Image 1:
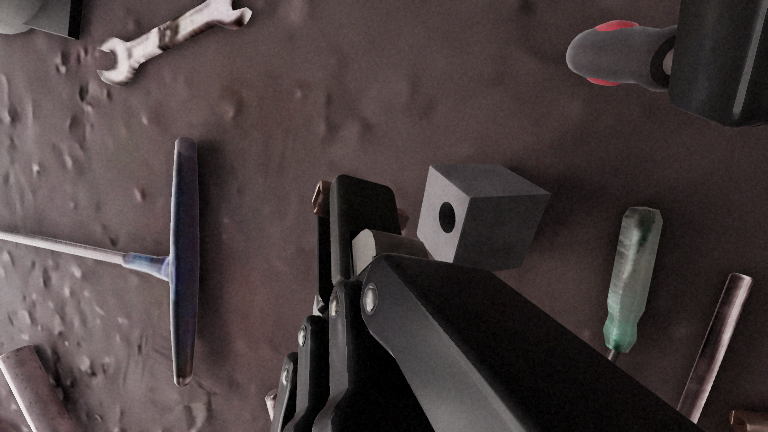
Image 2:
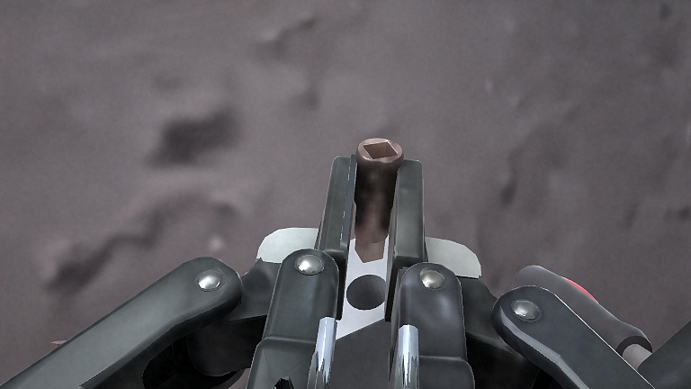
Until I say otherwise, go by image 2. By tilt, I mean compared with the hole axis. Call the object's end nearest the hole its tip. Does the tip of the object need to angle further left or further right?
Further right
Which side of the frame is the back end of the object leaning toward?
Right
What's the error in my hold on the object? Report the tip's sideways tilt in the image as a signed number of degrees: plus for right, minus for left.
-17°
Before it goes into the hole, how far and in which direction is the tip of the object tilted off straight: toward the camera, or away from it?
7° toward the camera
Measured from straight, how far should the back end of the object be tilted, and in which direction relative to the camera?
7°, toward the camera
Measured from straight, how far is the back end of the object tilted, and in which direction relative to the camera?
7°, away from the camera
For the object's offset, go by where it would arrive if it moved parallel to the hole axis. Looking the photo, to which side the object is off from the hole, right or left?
Right
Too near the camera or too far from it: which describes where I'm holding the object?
Too near the camera.
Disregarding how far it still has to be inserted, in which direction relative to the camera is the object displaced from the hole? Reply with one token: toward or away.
toward
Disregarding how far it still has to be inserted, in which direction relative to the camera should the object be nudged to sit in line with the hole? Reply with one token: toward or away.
away
